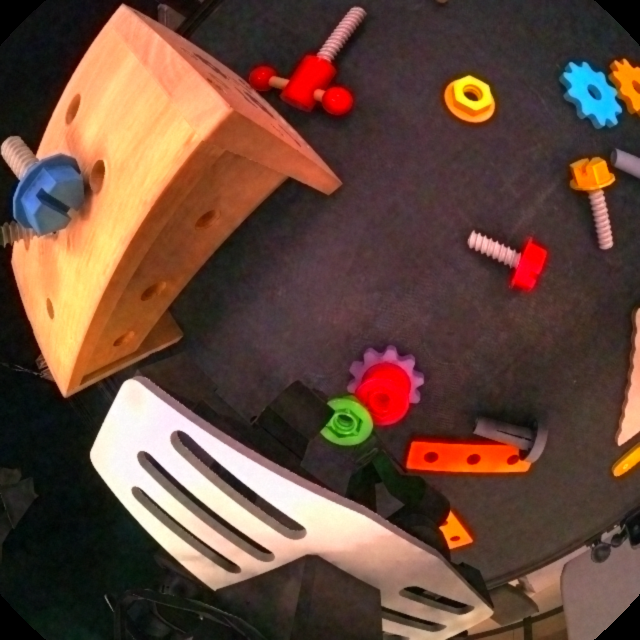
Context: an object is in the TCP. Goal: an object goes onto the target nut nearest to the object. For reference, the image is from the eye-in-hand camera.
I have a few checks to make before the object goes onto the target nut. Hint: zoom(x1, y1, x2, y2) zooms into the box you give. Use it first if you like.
zoom(230, 260, 450, 480)
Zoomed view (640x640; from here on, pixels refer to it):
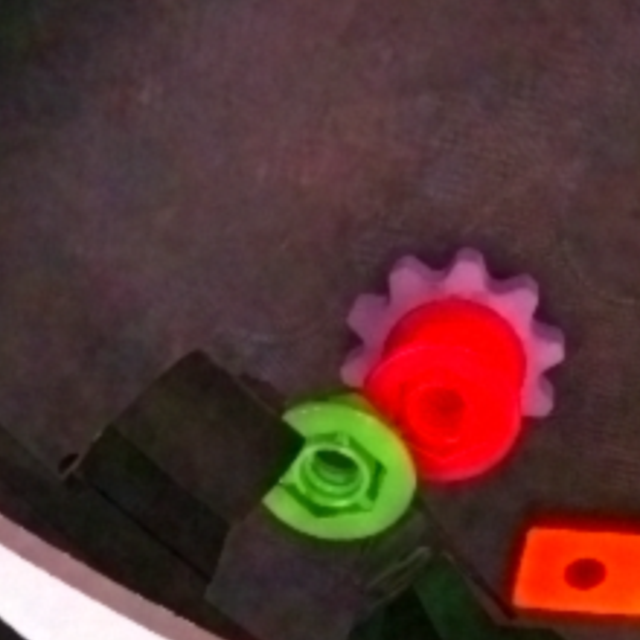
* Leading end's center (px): [341, 443]
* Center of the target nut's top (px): [438, 416]
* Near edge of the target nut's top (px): [462, 345]
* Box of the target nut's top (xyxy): [357, 342, 521, 482]
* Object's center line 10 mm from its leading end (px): [332, 469]
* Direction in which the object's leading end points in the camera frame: [0.26, -0.26, 0.93]
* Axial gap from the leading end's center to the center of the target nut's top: 2.5 mm
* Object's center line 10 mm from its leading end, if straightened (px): [330, 469]
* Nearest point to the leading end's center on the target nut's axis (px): [437, 422]
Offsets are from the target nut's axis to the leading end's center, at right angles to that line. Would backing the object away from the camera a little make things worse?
Yes
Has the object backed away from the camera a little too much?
Yes
